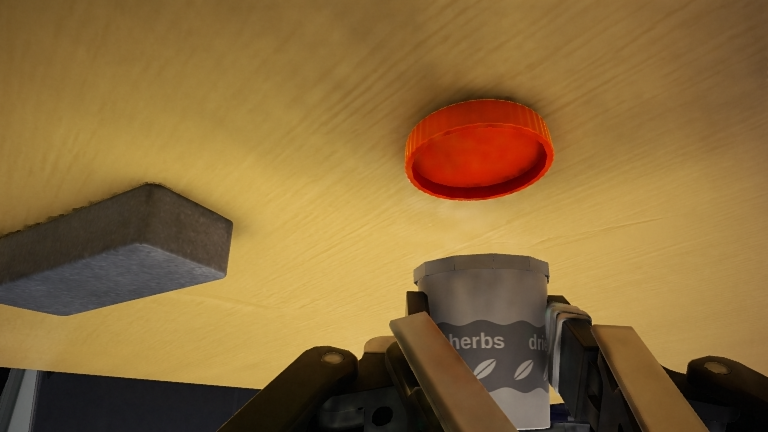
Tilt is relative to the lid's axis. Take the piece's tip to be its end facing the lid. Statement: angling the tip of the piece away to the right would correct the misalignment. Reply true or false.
false
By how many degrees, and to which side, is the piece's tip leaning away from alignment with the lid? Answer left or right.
2 degrees, right
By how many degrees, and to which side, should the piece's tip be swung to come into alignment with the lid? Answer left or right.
2 degrees, left
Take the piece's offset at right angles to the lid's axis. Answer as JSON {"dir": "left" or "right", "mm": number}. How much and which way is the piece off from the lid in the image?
{"dir": "left", "mm": 2.6}
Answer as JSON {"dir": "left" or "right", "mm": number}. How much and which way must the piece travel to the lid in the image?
{"dir": "right", "mm": 2.6}
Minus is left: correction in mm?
2.6 mm
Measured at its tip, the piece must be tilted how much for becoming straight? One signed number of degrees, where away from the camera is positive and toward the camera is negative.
+7°
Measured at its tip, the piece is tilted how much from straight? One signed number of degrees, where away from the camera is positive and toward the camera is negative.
-7°
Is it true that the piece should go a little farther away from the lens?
No
